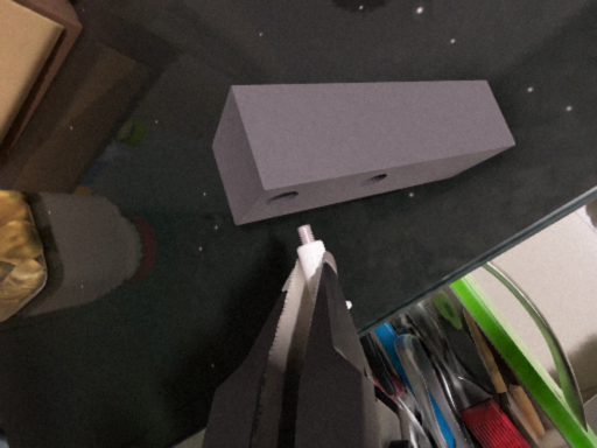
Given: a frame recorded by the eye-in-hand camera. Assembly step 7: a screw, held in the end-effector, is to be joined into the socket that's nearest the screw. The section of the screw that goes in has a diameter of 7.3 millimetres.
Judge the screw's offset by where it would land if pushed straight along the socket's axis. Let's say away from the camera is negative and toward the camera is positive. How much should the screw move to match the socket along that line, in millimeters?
+7.9 mm
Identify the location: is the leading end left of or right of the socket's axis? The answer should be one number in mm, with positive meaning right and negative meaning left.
2.9
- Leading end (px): (303, 225)
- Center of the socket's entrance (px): (282, 198)
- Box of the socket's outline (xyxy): [265, 191, 298, 205]
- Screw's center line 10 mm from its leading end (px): (314, 262)
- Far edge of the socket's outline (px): (283, 202)
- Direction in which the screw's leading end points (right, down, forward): [-0.31, -0.94, 0.14]
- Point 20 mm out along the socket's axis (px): (307, 277)
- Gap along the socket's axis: 6.8 mm
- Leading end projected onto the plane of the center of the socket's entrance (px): (295, 201)
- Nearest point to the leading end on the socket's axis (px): (290, 224)
